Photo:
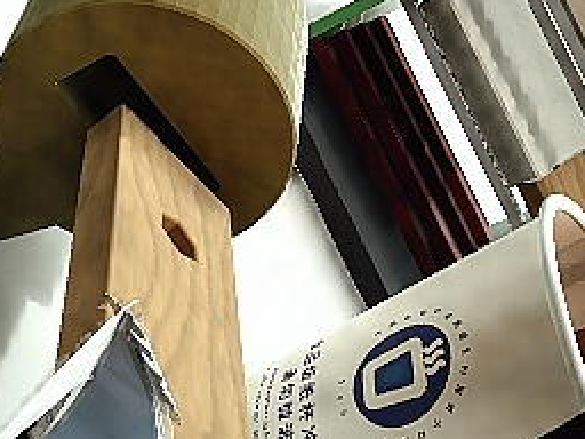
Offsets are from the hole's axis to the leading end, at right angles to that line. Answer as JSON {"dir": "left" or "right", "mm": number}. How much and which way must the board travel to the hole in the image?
{"dir": "left", "mm": 4.4}
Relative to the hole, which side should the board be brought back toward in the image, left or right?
Left
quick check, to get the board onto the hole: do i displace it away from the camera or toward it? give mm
toward the camera, 4.4 mm
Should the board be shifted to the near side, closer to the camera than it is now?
Yes
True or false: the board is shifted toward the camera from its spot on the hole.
False
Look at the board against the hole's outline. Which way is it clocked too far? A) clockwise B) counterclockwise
B
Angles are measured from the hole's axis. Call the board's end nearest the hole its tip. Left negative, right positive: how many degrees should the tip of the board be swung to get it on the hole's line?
6.1°
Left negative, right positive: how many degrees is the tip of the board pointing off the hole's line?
-6.1°
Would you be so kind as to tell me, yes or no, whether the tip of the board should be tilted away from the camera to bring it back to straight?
No
